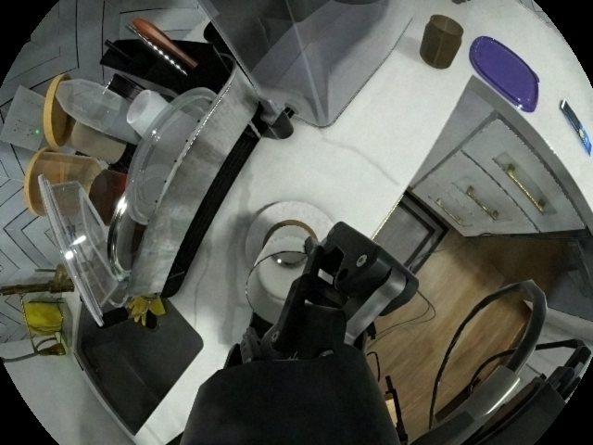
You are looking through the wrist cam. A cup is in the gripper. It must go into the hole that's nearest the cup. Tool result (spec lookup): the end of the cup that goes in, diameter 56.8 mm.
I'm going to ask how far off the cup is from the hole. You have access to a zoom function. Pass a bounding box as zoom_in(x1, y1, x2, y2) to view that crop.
zoom_in(220, 180, 350, 310)
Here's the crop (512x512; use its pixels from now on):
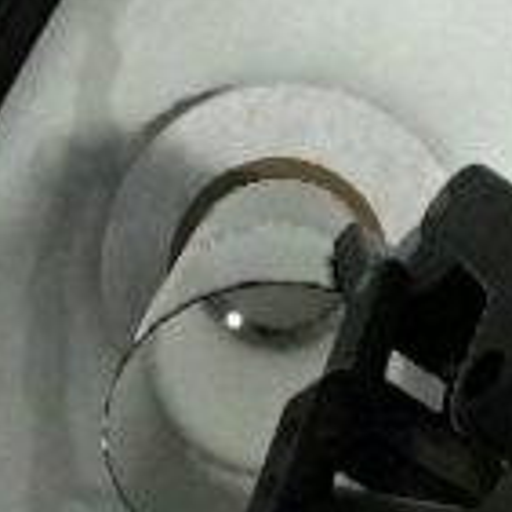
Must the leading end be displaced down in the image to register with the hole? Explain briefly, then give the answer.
Leading end at (280, 263), hole at (275, 275)
Gap along the axis ≈ 12.7 mm
Pushed straight in, it lands at (290, 262)
Its miss has a component of 13.0 px up in the image
Scale that way ≈ 3.28 px/mm
Offset = 13.0 / 3.28 = 4.0 mm
Answer: yes
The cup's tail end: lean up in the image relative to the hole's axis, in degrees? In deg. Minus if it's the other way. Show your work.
Leading end at (280, 263)
50 mm back along its center line: (282, 340)
If it were straight, that would be at (229, 269)
The difference has a component of 71.5 px down in the image
At about 4.21 px/mm, that's 71.5 / 4.21 = 17.0 mm
Its tail end leans asin(17.0 / 50) = 20° that way, so its leading end points up in the image
Answer: -20
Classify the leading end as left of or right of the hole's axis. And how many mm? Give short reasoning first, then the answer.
Leading end at (280, 263), hole at (275, 275)
Gap along the axis ≈ 12.7 mm
Pushed straight in, it lands at (290, 262)
Its miss has a component of 14.9 px right
Scale that way ≈ 3.17 px/mm
Offset = 14.9 / 3.17 = 4.7 mm
Answer: right, 4.7 mm
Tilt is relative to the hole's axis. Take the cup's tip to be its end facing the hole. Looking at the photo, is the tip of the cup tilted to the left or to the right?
To the left.
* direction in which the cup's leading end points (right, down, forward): [-0.03, -0.26, 0.96]
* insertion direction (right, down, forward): [0.22, 0.08, 0.97]
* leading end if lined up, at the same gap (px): (265, 277)
